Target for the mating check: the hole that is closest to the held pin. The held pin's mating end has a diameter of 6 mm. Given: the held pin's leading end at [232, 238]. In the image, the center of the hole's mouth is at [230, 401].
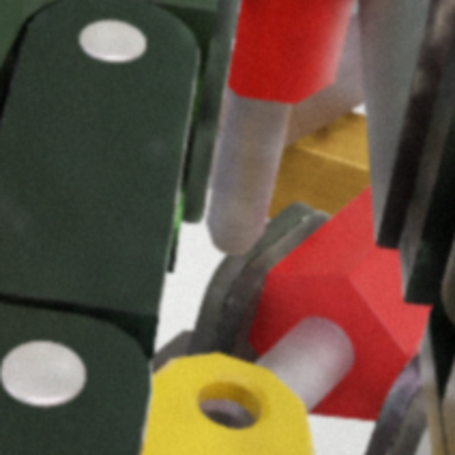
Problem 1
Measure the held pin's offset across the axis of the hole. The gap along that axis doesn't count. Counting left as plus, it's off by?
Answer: 5 mm
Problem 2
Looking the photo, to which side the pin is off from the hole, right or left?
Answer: Left
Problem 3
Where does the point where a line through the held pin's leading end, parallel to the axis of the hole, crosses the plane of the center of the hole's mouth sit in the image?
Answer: [212, 301]
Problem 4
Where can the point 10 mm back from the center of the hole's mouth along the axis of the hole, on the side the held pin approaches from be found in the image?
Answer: [256, 323]
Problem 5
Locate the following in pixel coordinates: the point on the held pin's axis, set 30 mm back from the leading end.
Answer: [276, 24]
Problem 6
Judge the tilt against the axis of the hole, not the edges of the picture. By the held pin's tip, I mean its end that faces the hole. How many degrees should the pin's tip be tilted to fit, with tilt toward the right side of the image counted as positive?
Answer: -3°
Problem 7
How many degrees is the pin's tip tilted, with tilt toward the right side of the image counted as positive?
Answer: 3°
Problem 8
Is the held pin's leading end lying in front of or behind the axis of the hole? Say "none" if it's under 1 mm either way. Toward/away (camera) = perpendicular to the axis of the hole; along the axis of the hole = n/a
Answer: Behind
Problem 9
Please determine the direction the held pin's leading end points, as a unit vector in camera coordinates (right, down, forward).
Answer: [-0.12, 0.70, 0.70]
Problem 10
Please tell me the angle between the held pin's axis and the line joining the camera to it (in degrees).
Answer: 41 degrees
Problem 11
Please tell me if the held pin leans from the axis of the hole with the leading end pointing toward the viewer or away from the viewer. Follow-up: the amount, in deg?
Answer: Away, 14 degrees
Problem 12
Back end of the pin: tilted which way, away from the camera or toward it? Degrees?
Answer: Toward the camera, 14°
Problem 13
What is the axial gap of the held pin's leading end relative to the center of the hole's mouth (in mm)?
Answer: 8 mm
